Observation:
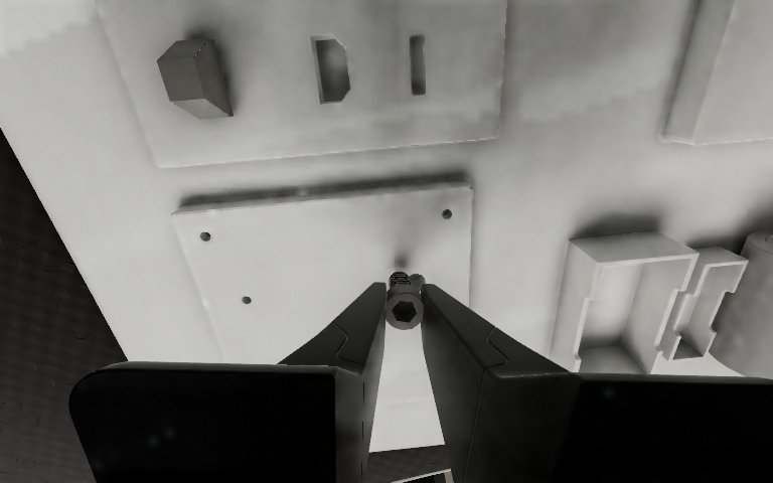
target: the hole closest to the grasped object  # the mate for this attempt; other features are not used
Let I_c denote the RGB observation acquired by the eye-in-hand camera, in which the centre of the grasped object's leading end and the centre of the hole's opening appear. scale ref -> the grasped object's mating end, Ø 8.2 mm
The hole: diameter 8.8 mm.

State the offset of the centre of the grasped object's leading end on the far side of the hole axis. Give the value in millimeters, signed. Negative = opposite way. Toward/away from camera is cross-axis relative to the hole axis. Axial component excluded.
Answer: -6.3
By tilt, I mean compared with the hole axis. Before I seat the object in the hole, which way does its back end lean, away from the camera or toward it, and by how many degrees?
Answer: Toward the camera, by 13 degrees.
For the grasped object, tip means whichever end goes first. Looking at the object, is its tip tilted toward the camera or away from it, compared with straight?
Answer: away
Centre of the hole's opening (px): (415, 283)
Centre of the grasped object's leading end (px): (399, 280)
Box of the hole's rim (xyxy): [404, 274, 425, 292]
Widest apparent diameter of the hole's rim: 21 px
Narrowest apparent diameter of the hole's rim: 18 px
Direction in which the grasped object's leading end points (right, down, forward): [-0.02, -0.22, 0.98]
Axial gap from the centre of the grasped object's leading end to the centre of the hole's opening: 5.5 mm
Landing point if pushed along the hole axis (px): (397, 273)
